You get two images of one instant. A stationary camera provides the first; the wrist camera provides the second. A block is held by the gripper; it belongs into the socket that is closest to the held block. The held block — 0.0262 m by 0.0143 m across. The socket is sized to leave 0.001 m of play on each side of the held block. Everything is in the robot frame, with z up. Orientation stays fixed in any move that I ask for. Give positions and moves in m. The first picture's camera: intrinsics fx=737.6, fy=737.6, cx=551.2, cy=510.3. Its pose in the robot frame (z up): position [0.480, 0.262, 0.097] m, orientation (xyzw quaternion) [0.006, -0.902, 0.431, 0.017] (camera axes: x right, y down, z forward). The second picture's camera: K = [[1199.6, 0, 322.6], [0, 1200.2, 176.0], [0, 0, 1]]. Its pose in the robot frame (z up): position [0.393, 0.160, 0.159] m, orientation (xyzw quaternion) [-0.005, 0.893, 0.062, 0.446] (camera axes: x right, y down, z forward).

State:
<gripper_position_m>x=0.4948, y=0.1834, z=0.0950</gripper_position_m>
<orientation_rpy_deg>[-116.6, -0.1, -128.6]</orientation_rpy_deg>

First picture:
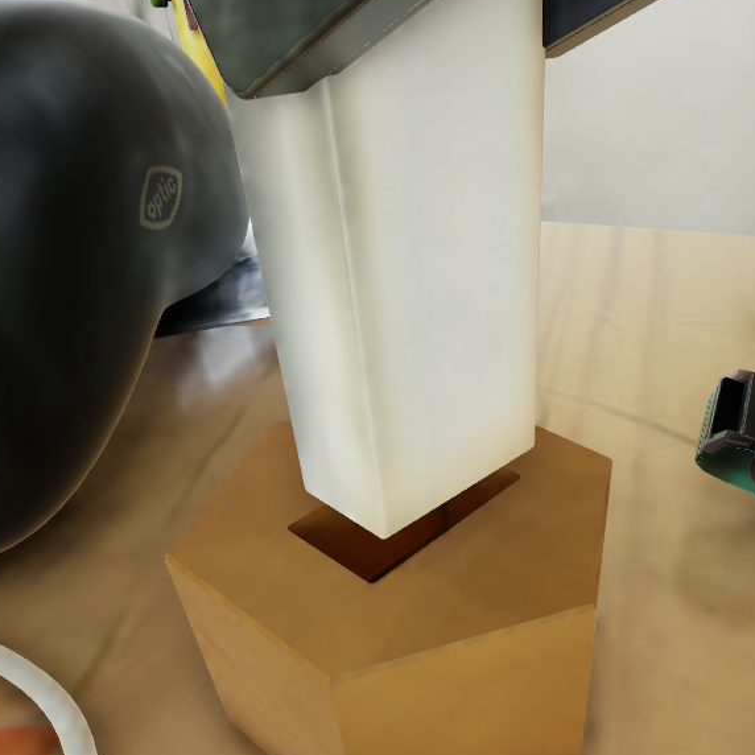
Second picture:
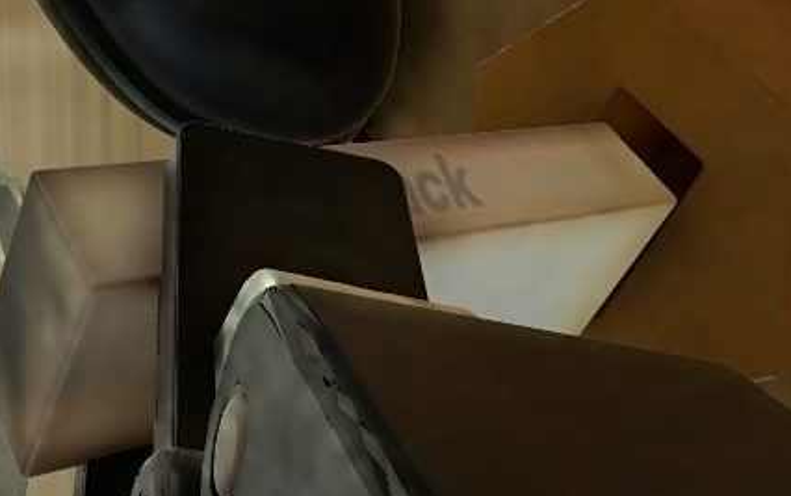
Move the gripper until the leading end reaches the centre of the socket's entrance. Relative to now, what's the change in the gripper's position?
x=0.0031, y=-0.0028, z=-0.0074
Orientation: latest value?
[-116.6, -0.1, -128.6]
